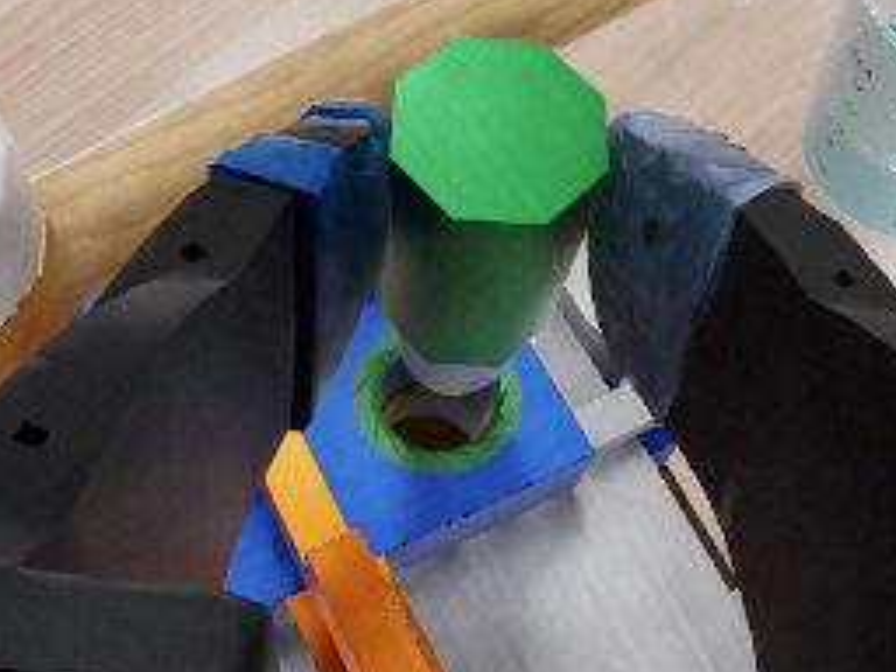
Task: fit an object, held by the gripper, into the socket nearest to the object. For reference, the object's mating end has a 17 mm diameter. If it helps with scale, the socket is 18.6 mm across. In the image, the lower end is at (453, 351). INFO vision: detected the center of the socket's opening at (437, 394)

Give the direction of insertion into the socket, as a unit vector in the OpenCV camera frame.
[0.00, 0.51, 0.86]
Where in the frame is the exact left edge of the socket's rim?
(375, 383)
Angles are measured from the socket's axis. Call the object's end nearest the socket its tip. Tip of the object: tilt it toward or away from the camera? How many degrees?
Toward, 6°
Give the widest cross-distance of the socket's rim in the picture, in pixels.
124 px
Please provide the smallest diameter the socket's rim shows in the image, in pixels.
112 px
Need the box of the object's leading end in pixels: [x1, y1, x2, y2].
[403, 305, 502, 397]
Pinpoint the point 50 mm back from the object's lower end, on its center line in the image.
(486, 190)
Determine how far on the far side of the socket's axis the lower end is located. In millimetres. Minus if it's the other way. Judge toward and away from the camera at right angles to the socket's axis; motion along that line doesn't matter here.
3.1
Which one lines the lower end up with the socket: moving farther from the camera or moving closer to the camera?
Closer
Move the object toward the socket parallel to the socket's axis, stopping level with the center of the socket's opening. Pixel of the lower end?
(448, 378)
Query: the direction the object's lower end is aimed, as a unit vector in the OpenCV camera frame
[0.01, 0.43, 0.90]
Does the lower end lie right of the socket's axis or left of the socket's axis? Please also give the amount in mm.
Right, 1.2 mm
